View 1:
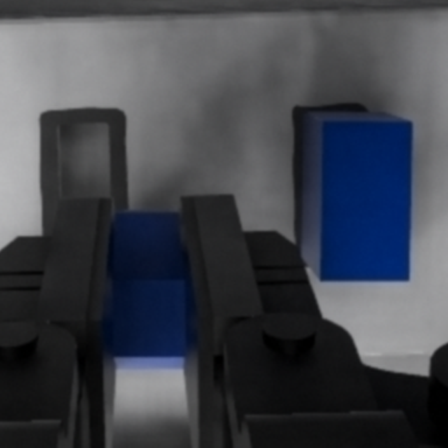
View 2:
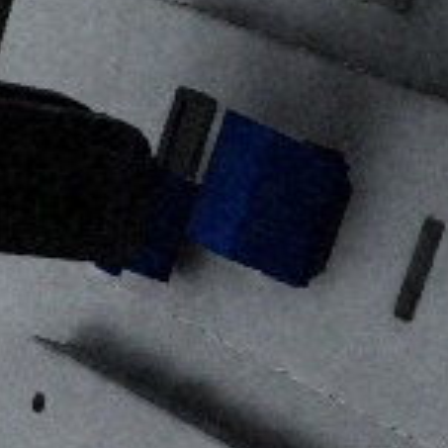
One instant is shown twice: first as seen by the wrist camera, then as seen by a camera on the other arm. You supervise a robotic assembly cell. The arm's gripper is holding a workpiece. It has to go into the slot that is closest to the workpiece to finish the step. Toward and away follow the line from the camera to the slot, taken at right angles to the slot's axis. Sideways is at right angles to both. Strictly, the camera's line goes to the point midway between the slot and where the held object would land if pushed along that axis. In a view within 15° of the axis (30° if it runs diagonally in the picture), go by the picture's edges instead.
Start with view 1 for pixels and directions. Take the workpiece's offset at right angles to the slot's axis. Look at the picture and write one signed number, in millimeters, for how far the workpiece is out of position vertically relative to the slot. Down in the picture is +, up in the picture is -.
+11.1 mm

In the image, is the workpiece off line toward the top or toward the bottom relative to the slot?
Toward the bottom

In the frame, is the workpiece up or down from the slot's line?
It's down from the line in the frame.

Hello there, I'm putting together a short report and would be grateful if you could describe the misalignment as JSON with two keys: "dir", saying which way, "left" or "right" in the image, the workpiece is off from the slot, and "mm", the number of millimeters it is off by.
{"dir": "right", "mm": 8.7}

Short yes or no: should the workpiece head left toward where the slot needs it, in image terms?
Yes
